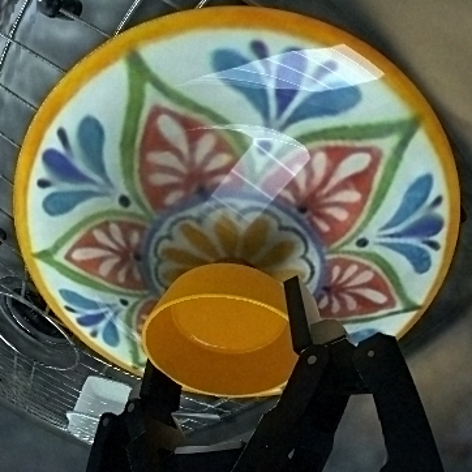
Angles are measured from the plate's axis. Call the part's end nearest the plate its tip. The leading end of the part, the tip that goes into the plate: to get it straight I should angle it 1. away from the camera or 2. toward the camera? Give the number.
2
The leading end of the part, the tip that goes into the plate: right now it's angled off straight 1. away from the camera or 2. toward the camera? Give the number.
1
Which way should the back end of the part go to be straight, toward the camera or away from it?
Away from the camera, by 3°.
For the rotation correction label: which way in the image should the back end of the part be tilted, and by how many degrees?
Right, 2°
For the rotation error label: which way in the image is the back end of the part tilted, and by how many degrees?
Left, 2°
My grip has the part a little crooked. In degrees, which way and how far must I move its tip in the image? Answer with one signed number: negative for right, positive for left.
2°
